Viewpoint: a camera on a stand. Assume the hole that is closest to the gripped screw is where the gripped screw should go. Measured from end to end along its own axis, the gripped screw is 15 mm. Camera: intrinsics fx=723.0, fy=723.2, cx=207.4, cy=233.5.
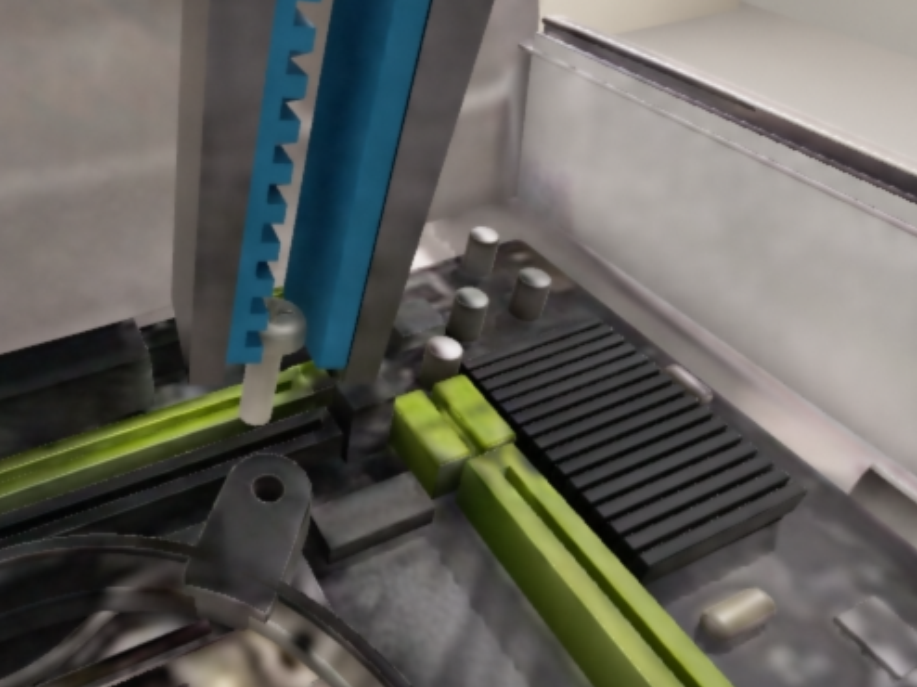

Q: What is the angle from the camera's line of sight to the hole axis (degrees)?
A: 34.1
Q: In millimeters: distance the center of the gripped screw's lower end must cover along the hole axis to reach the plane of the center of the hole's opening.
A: 17.2 mm
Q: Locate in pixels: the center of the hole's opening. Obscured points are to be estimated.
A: [268, 488]
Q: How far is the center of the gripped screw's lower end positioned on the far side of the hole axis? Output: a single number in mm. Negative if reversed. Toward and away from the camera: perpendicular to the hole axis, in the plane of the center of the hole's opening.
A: -1.9
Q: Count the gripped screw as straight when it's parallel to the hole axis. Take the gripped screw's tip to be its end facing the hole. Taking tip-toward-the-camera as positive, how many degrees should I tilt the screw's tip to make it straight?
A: -10.2 degrees
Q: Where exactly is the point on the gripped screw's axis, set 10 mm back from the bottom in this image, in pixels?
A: [265, 349]
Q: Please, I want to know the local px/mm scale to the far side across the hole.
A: 6.4
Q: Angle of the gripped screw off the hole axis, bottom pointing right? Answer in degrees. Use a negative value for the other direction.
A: -6.9
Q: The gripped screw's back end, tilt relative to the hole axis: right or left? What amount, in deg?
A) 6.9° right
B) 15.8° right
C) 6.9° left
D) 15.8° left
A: A
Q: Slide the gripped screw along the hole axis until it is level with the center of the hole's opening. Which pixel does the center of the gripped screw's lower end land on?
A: [252, 499]
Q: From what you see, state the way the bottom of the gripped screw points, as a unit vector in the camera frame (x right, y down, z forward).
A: [-0.11, 0.89, 0.45]
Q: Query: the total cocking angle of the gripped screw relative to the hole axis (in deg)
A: 12.3
